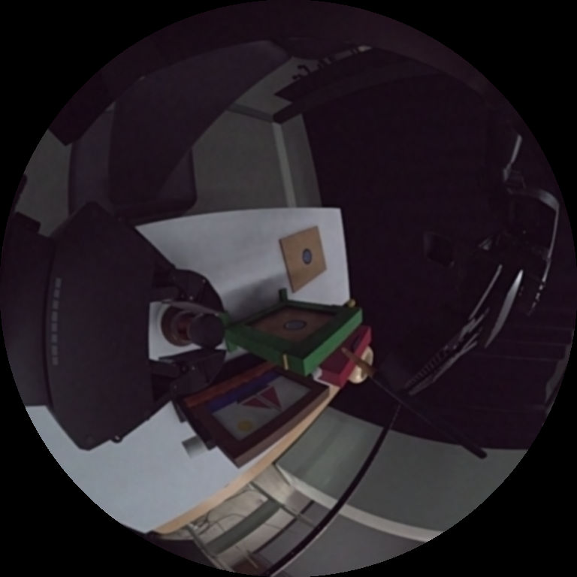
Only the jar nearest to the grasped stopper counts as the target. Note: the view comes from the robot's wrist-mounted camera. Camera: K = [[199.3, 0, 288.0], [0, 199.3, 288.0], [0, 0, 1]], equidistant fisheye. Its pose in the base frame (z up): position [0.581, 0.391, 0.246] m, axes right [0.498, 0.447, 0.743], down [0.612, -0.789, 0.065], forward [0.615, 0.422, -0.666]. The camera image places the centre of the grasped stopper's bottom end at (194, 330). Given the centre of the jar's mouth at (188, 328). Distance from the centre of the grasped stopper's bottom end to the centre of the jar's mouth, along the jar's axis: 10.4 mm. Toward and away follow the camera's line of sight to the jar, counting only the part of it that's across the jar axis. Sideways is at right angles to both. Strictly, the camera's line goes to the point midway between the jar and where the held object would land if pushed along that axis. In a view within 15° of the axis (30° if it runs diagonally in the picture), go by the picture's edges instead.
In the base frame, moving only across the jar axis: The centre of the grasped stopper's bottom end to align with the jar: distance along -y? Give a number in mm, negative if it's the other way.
1.5

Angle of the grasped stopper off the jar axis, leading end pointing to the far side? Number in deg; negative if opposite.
-8

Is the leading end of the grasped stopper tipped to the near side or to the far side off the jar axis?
Near side

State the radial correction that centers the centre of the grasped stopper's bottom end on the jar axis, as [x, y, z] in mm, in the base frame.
[-1.8, -1.5, 0.0]

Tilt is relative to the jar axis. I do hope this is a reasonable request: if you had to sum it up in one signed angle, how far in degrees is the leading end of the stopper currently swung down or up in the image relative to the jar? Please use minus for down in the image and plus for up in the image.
-20°

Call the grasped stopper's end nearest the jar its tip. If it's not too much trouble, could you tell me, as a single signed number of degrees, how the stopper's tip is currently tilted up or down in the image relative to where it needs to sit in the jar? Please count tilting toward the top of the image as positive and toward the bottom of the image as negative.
-20°

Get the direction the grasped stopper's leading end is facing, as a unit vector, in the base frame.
[-0.13, -0.34, -0.93]

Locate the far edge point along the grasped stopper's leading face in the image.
(200, 335)

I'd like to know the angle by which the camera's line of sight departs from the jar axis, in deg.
24

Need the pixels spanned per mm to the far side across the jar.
0.9

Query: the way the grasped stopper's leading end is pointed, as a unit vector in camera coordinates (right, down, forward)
[-0.91, 0.13, 0.40]

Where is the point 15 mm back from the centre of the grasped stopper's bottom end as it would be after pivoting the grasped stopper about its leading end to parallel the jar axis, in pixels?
(199, 334)

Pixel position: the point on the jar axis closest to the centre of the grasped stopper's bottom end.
(192, 331)

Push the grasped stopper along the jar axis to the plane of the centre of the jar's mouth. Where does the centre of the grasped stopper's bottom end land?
(190, 328)
